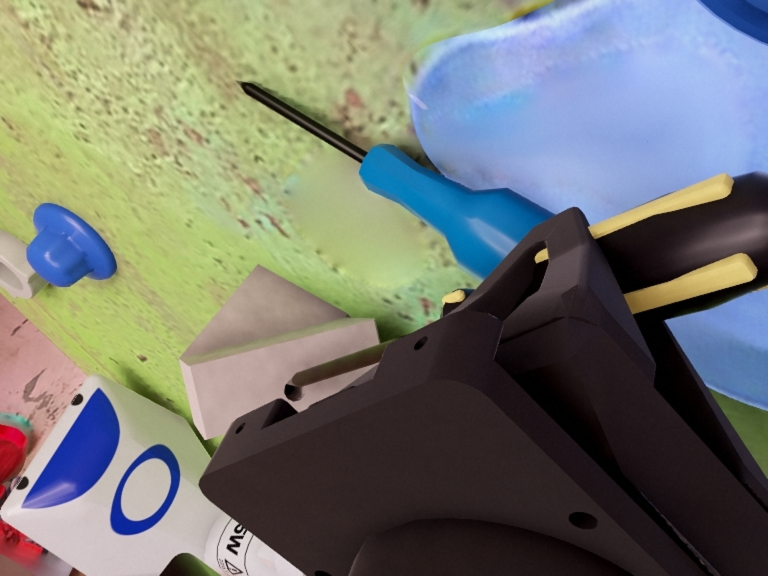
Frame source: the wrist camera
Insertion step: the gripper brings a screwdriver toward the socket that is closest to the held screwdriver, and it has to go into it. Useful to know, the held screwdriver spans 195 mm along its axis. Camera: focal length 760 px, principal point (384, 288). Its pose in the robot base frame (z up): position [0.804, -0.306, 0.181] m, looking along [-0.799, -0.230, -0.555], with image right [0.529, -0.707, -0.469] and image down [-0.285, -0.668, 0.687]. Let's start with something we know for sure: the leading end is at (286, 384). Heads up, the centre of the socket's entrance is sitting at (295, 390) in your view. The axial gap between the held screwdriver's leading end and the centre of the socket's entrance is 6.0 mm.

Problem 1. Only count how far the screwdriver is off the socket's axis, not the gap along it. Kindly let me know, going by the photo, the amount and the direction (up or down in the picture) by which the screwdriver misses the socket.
Up, 3.2 mm
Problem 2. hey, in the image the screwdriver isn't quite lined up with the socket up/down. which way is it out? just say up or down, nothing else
up
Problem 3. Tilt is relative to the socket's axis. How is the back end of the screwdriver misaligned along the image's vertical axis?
Tilted up
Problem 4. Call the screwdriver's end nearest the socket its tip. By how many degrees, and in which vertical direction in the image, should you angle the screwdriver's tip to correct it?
14.1° up
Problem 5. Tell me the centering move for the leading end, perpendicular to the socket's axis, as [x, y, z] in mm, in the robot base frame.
[0.3, -5.6, -0.7]
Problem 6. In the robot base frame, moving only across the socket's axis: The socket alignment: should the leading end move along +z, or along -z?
-z
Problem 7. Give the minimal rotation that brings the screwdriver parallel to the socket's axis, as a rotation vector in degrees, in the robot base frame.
[-2, -24, 5]
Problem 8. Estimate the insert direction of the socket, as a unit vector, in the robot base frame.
[-0.94, 0.00, -0.35]
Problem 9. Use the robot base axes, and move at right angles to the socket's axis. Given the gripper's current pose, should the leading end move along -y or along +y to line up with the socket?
-y
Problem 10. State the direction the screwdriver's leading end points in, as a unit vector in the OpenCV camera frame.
[-0.62, 0.26, 0.74]
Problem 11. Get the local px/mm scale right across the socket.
2.5
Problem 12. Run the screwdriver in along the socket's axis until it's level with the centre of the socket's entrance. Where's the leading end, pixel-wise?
(283, 382)
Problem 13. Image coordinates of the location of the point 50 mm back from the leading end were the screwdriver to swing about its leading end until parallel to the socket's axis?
(318, 398)
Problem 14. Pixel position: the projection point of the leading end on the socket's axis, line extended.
(298, 391)
